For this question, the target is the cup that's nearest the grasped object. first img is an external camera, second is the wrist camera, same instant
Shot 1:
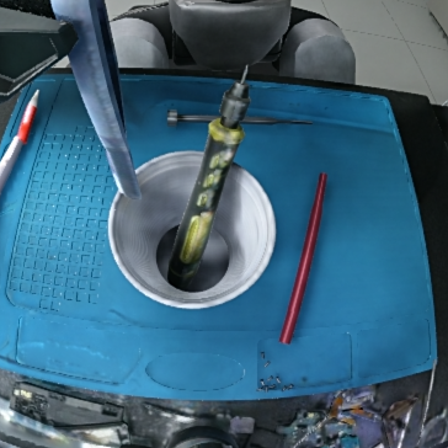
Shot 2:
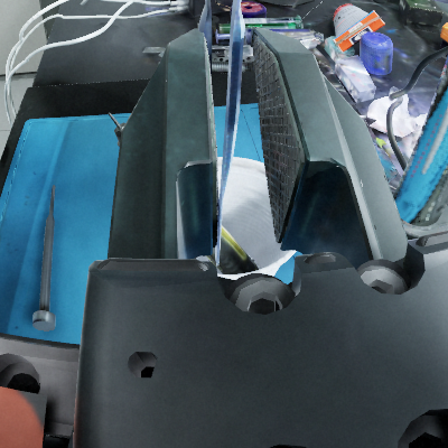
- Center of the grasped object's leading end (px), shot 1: (132, 197)
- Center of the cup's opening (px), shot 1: (192, 222)
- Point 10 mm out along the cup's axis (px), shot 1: (192, 214)
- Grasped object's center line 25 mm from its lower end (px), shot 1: (123, 170)
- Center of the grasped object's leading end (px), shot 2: (217, 258)
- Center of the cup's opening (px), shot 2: (228, 209)
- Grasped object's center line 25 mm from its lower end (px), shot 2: (218, 218)
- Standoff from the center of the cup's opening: 1.6 mm
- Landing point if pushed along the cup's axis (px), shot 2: (217, 260)
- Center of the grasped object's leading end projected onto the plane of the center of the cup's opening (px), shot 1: (133, 199)

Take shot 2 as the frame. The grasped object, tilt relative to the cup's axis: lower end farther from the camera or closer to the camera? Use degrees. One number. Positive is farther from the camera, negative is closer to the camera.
-1.0

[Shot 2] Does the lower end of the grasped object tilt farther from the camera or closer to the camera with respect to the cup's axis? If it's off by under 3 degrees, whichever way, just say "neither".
neither

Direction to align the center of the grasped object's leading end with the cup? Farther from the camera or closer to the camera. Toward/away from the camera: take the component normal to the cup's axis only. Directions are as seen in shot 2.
Farther

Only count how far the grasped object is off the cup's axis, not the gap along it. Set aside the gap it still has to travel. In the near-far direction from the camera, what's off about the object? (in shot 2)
It's too near the camera.

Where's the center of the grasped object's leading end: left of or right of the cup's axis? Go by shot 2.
Left

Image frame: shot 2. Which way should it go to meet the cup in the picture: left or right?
Right

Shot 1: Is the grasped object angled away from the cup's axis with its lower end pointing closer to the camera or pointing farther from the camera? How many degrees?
0.7 degrees farther

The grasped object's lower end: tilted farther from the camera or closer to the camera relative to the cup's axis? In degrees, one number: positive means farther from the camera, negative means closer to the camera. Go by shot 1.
+0.7
